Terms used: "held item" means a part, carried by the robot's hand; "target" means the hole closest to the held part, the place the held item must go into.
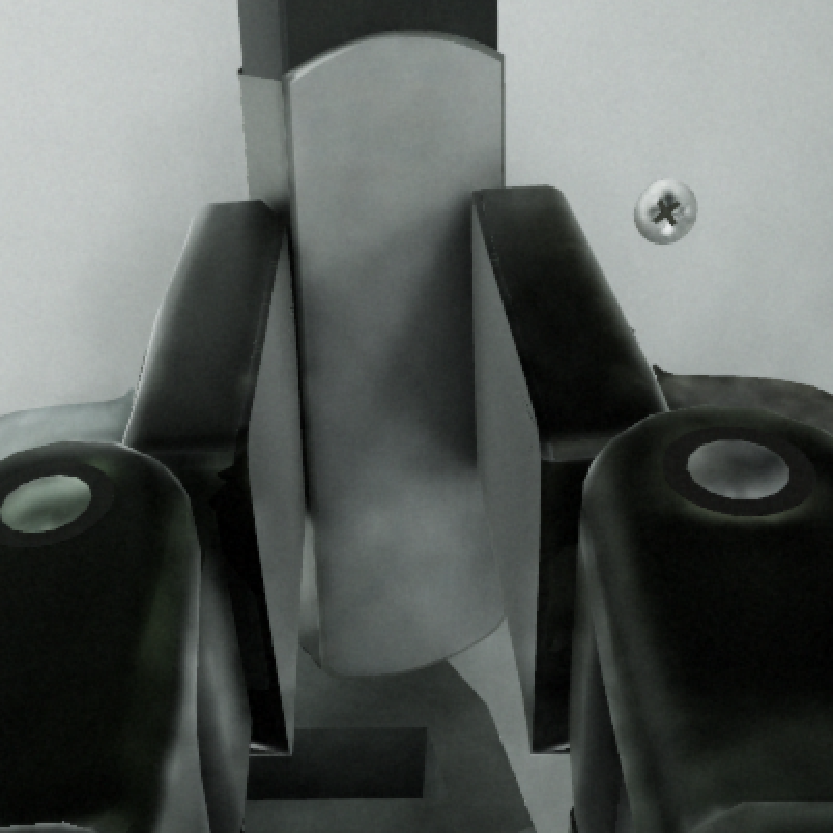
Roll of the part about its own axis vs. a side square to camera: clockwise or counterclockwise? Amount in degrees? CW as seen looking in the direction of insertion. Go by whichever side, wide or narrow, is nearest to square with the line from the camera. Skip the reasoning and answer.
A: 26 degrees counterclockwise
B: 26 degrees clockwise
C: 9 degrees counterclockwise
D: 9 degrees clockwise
A
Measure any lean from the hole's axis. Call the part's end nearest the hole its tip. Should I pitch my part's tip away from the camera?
No.
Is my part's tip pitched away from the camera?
Yes.
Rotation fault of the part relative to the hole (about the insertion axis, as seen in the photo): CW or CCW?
CCW
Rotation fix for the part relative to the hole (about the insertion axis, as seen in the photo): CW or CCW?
CW
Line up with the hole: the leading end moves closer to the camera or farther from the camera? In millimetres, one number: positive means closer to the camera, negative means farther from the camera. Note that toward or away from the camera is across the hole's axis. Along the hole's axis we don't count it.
+11.1
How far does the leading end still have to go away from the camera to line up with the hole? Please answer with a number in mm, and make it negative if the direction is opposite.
-11.1
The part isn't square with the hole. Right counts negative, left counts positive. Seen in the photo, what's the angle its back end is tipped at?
5°
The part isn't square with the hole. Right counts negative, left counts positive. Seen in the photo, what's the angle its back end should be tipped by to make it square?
-5°
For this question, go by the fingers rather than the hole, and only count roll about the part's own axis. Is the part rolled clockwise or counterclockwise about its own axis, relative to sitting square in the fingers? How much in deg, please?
counterclockwise, 26 degrees
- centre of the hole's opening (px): [324, 761]
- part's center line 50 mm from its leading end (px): [369, 36]
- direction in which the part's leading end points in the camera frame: [0.06, 0.93, 0.36]
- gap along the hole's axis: 4.6 mm
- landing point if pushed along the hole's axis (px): [392, 694]
